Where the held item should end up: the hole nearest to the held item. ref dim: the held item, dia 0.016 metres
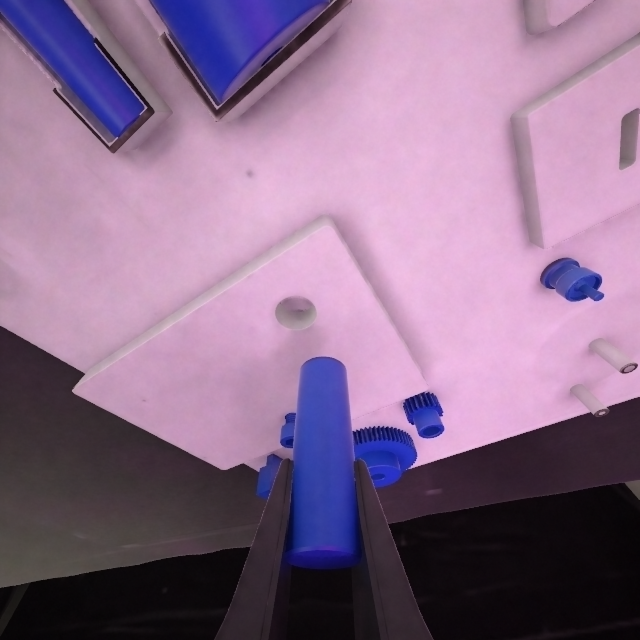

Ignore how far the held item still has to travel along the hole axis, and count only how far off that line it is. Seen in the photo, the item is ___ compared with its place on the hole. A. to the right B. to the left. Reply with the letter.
A

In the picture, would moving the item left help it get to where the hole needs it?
Yes

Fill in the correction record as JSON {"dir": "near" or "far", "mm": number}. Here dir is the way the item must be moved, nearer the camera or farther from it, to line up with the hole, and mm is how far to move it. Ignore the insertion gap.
{"dir": "near", "mm": 4.0}

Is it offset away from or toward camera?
Away

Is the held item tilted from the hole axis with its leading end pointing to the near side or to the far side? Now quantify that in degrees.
near side, 1°

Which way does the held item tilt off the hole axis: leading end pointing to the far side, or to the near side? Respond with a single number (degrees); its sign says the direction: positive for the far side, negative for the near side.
-1

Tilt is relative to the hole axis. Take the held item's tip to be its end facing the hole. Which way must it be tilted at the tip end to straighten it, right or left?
left

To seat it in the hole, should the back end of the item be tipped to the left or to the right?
right

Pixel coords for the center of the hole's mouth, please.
x=296, y=314

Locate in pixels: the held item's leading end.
x=323, y=371

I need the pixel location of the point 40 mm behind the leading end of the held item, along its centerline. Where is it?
x=323, y=508

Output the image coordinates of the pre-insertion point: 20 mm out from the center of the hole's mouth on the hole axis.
x=294, y=346

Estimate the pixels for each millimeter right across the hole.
2.4

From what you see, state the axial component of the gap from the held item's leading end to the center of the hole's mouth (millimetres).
28.7 mm

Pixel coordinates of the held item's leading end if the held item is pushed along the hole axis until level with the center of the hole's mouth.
x=319, y=321
